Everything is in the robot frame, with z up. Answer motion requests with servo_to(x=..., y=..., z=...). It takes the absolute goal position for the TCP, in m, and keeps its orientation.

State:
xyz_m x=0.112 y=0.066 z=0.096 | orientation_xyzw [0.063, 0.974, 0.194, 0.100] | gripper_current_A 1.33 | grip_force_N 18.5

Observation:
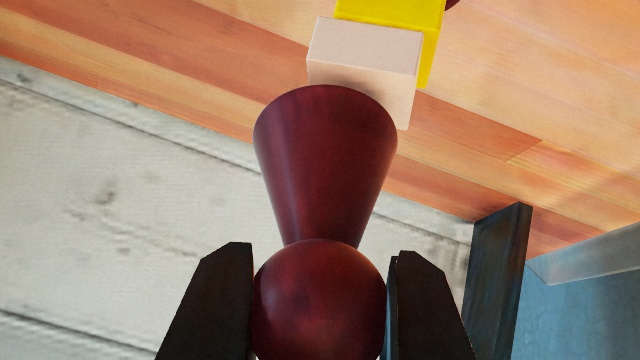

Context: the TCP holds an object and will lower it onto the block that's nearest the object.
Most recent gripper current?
1.33 A

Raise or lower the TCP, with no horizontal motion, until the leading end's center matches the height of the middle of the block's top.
servo_to(x=0.112, y=0.066, z=0.084)
